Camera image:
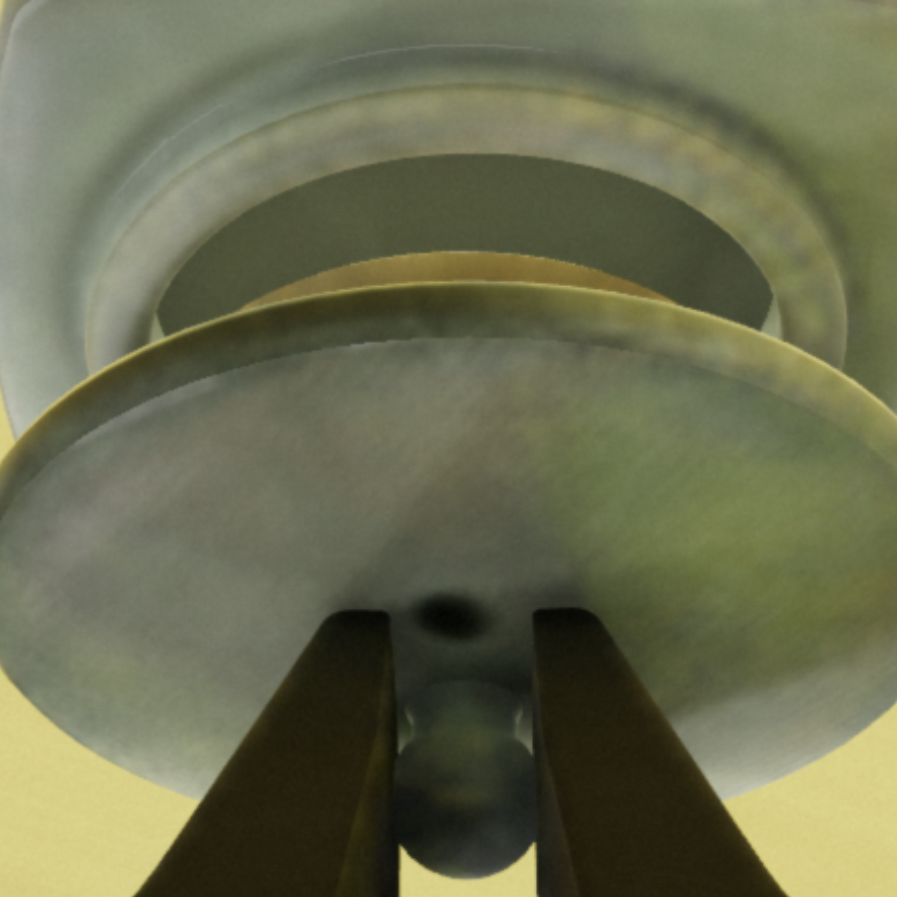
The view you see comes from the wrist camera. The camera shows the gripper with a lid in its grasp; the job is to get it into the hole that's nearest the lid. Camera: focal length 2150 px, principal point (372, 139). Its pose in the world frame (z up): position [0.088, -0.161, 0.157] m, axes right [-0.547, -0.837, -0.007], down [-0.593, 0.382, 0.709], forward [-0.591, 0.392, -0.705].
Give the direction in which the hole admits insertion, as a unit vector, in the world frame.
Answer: [0.00, 0.00, -1.00]
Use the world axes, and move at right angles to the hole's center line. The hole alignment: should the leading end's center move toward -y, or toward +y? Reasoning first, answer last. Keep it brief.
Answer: Move to the right ≈ 0.6 mm, along [-0.51, -0.86, 0.00]
Move further from the camera ≈ 3.2 mm, along [-0.86, 0.51, 0.00]
y: 0.6 × -0.86 + 3.2 × 0.51 = 1.1 mm
Final answer: +y
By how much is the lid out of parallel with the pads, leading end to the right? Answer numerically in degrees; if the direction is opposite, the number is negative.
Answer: 0
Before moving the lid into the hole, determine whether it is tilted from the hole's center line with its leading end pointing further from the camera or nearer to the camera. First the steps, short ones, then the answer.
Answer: If it were straight, the lid would be seen about 53° from end-on
It's seen about 55° from end-on
Its rear end leans 55 - 53 = 2° further from the camera, so its leading end points nearer to the camera
Final answer: nearer
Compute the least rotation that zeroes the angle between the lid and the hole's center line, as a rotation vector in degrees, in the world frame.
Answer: [1, 2, 0]
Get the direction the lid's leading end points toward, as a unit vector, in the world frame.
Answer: [0.03, -0.02, -1.00]
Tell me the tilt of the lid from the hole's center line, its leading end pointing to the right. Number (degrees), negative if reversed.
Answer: 0
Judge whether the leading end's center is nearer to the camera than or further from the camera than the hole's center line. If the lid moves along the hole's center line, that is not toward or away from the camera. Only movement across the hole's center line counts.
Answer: nearer
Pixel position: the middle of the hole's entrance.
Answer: (467, 385)
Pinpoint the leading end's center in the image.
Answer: (458, 440)
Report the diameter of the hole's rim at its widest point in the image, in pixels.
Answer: 648 px
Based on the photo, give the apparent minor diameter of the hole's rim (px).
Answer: 402 px
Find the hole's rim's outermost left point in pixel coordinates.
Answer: (143, 393)
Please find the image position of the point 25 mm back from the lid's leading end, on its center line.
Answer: (466, 838)
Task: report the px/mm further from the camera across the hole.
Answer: 9.9
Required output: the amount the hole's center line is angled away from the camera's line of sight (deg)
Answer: 52°
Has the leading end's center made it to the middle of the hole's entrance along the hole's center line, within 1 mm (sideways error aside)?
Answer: no
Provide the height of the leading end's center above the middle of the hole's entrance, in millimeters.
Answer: 6.7 mm
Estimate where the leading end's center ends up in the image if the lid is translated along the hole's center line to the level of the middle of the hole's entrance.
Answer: (456, 353)
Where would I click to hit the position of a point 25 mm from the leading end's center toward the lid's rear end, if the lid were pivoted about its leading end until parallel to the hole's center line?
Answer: (469, 830)
